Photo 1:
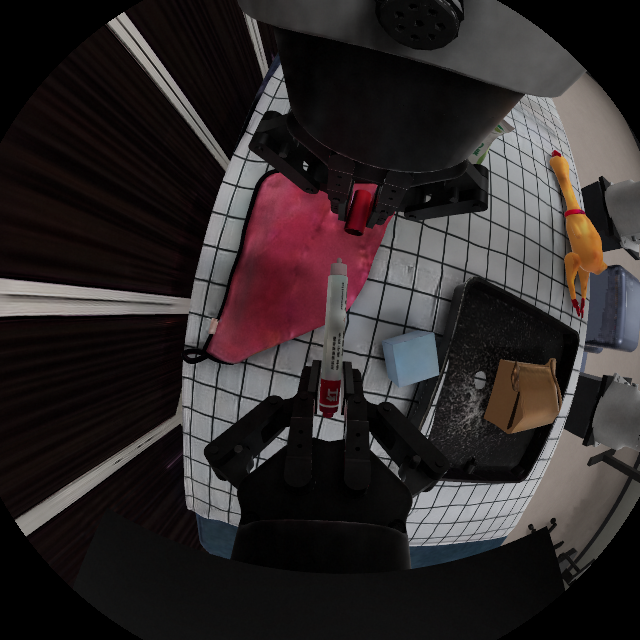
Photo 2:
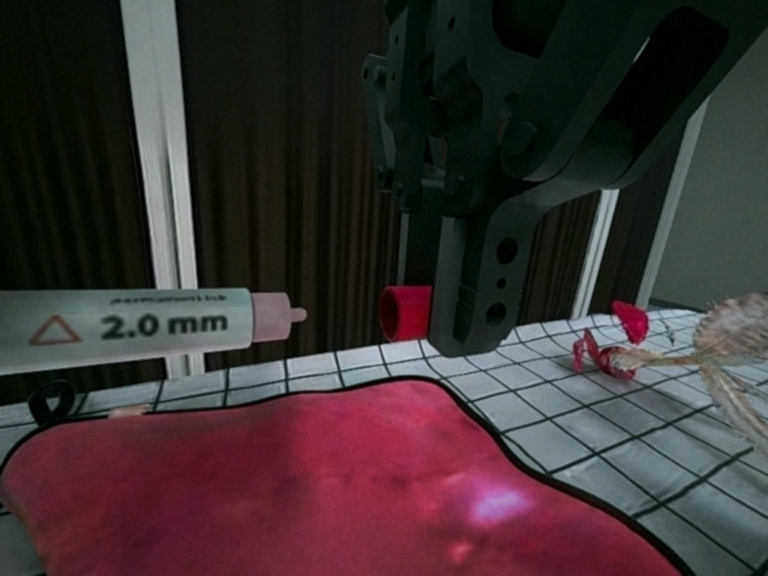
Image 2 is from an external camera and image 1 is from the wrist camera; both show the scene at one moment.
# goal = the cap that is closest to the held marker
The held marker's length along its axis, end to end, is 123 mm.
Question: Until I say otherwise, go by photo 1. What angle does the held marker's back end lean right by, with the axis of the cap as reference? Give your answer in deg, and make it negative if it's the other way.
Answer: 11

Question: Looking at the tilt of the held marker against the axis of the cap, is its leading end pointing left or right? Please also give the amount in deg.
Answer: 11° left

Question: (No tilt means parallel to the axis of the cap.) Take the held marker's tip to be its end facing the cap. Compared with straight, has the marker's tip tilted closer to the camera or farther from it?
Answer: Farther from the camera.
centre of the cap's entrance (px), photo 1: (353, 232)
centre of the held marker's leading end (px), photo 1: (339, 257)
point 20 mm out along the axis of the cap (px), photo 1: (347, 255)
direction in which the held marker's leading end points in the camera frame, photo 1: [0.07, -1.00, 0.04]
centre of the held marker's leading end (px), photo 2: (306, 314)
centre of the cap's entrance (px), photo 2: (388, 314)
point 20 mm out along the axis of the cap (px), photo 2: (320, 319)
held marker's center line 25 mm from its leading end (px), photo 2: (203, 320)
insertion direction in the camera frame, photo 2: [0.93, -0.04, 0.36]
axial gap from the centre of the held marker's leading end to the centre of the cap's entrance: 23 mm
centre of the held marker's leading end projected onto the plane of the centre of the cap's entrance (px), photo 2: (381, 308)
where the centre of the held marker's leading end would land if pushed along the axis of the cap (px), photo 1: (346, 230)

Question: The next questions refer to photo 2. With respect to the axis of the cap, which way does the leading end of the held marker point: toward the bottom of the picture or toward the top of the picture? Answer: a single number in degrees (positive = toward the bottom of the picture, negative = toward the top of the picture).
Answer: 0

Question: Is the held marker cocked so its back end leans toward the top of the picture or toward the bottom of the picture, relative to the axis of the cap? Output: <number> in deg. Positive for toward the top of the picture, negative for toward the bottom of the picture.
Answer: 0
